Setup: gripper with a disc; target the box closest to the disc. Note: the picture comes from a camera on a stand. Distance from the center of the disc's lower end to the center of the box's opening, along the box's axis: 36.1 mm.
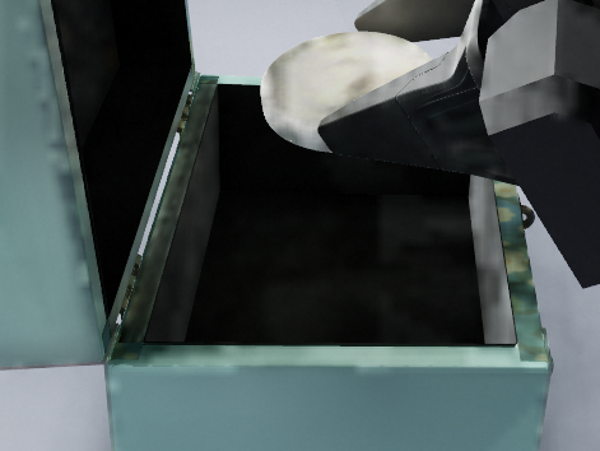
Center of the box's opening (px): (344, 193)
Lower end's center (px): (351, 99)
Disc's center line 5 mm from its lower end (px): (350, 87)
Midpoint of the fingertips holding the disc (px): (344, 86)
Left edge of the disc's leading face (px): (263, 104)
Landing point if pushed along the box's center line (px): (347, 191)
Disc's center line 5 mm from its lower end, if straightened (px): (352, 86)

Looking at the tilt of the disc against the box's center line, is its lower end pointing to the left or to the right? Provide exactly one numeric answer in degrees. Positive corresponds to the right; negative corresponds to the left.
+6

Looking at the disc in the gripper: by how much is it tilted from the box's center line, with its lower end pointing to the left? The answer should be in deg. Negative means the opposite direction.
-6

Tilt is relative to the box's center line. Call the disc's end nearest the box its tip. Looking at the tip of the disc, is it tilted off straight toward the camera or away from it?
Away

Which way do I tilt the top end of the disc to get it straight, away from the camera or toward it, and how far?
Away from the camera, 5 degrees
